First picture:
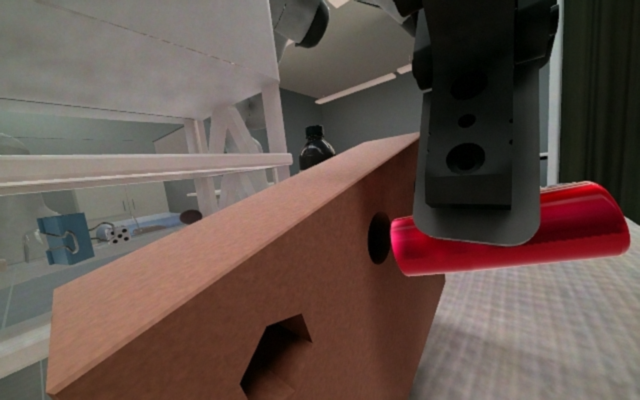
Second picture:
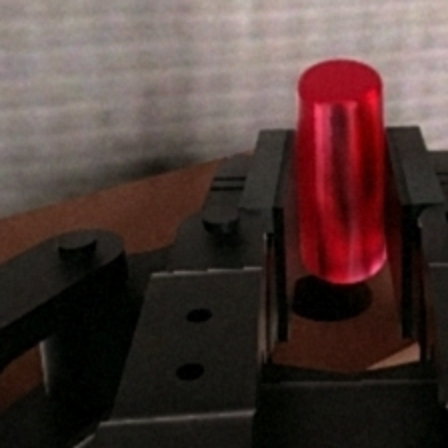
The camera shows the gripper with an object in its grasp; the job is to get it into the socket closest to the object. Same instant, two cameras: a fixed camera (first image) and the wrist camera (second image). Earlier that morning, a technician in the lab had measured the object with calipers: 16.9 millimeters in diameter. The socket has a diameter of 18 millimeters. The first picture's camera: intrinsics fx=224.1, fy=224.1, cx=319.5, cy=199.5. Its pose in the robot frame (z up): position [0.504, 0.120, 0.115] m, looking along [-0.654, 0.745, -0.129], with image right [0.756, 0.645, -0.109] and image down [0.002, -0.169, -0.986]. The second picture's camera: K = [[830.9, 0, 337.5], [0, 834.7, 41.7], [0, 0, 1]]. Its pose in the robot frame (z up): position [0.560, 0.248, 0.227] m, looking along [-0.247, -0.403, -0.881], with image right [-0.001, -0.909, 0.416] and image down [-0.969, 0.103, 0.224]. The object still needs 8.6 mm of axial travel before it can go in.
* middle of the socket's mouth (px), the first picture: (380, 237)
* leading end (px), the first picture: (401, 246)
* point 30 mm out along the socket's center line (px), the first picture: (492, 250)
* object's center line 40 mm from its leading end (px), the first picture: (598, 217)
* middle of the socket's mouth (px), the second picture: (328, 296)
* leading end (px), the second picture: (343, 251)
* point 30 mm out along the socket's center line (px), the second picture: (327, 155)
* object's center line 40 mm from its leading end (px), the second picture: (339, 84)
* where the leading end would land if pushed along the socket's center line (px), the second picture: (343, 290)
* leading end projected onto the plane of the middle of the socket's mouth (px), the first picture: (375, 242)
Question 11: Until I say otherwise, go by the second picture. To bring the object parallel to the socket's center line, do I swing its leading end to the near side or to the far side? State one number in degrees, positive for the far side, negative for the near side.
-16
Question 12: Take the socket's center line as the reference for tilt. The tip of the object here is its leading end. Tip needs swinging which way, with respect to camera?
Toward the camera.
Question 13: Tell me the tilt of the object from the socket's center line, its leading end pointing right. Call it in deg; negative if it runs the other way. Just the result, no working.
+1
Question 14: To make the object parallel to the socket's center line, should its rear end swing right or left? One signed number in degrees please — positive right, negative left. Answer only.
+1
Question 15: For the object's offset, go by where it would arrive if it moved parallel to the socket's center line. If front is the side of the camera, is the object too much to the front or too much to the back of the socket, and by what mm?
Too much to the back, 2 mm.
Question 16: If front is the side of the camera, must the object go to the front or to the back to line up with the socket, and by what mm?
To the front, 2 mm.
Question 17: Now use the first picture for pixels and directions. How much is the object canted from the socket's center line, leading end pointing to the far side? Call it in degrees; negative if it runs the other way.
-2
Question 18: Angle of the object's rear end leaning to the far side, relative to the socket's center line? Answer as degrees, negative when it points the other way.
+2
